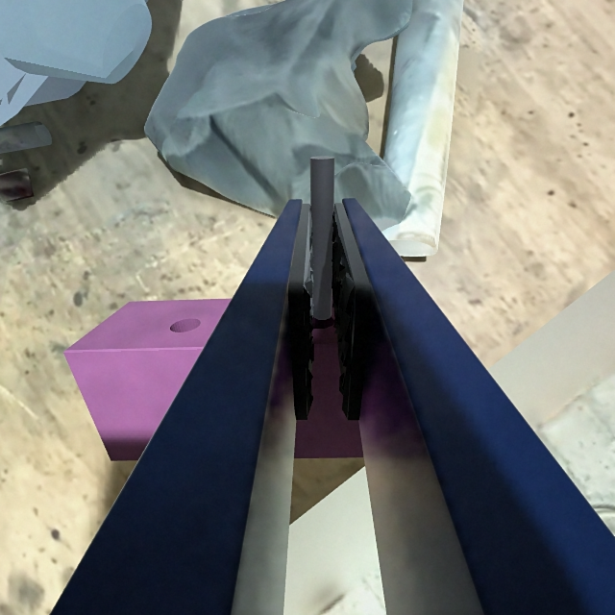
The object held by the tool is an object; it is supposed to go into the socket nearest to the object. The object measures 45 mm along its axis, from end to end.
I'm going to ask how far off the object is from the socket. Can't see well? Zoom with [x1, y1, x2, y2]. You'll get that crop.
[240, 210, 380, 350]
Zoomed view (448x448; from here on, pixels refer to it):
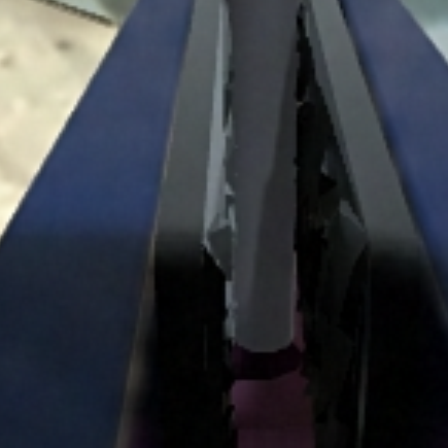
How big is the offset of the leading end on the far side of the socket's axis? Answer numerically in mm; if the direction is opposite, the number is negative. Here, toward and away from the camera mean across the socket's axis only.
3.2
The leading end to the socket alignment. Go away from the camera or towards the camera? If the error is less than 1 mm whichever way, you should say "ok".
Towards
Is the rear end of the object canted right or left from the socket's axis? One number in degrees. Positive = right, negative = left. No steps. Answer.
1.2
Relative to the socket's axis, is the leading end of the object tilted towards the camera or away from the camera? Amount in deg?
7.0 degrees away
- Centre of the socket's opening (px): x=254, y=356
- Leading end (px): x=263, y=335
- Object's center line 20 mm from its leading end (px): x=263, y=144
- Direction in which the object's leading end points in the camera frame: [0.02, 0.85, 0.53]
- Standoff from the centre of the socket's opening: 0.7 mm
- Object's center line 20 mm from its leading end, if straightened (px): x=258, y=135
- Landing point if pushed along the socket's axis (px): x=263, y=341
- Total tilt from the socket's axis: 7.1 degrees
